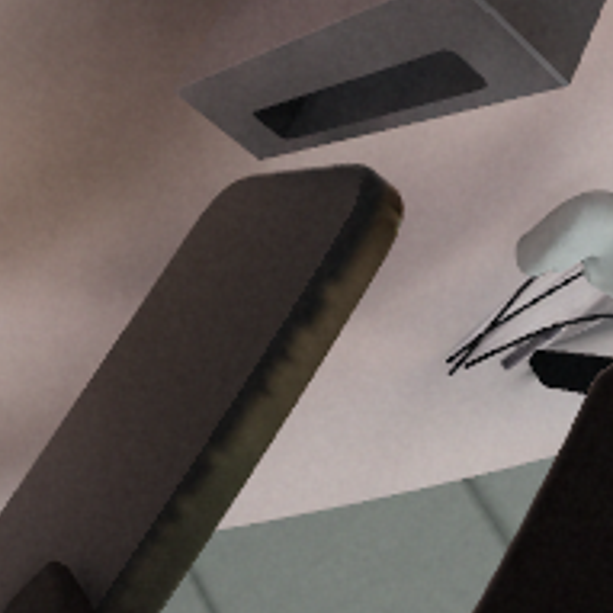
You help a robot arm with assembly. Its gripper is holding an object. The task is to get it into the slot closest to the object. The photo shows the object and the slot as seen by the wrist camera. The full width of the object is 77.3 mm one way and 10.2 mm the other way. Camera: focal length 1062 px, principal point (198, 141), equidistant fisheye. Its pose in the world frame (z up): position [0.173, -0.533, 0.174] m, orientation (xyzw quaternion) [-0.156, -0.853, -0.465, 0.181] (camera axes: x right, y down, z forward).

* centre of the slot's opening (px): (355, 101)
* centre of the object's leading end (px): (313, 179)
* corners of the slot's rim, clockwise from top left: (249, 113), (450, 47), (492, 86), (284, 141)
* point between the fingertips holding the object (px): (66, 599)
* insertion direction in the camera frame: [0.50, -0.79, 0.35]
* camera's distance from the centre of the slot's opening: 22.7 cm
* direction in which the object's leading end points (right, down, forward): [0.54, -0.80, 0.27]
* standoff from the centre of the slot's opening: 20.0 mm
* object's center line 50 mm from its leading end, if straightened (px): (192, 387)
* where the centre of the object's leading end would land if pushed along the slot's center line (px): (356, 103)
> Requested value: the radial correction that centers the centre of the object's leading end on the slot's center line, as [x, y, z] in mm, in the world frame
[0.2, -0.7, -0.2]
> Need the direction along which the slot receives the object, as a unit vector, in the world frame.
[-0.84, -0.07, -0.53]
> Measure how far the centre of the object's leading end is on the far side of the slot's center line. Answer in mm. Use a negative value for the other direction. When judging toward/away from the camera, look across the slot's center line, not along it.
0.6
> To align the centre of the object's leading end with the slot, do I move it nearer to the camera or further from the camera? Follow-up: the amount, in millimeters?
nearer, 0.6 mm
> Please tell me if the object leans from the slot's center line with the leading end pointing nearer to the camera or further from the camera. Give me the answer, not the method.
nearer
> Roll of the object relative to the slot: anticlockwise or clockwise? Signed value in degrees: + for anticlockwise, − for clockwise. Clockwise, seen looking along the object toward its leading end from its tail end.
2
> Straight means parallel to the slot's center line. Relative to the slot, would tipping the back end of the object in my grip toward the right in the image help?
Yes
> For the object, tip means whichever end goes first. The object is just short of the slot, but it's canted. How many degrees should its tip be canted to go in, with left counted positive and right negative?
+2°
